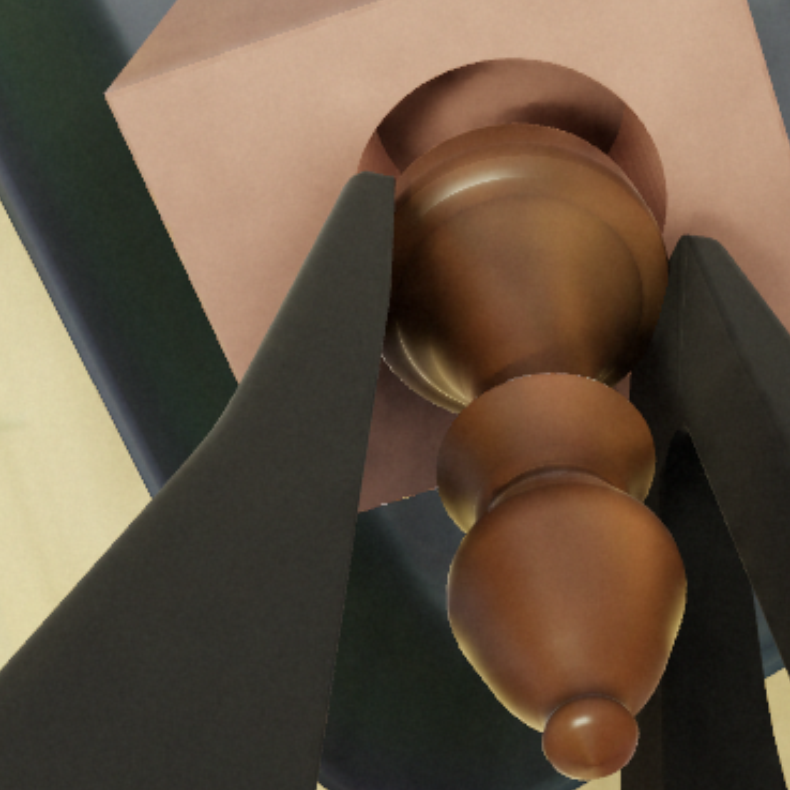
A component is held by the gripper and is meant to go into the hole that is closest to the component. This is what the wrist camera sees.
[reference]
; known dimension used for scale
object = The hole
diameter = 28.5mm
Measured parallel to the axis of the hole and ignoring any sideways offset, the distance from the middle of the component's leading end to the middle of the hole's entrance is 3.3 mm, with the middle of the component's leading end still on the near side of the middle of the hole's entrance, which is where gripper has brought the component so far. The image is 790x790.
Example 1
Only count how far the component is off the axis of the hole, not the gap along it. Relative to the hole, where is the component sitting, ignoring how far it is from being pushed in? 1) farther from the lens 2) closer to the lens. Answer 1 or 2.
1

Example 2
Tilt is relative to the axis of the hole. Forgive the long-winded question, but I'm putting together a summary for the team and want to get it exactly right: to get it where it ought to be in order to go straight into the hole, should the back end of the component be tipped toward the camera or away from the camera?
Toward

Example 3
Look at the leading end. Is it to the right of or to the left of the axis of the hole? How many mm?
0.3 mm left

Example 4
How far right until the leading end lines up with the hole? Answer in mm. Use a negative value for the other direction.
0.3

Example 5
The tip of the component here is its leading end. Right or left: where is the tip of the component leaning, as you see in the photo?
left

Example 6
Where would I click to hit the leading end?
(510, 245)

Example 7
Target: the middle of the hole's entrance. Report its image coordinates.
(510, 207)

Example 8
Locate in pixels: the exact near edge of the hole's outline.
(495, 59)

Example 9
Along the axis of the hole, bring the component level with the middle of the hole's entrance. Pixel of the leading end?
(508, 227)

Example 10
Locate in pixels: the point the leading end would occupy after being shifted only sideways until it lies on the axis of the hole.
(511, 224)

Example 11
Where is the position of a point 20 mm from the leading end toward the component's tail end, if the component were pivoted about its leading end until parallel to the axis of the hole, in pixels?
(522, 378)
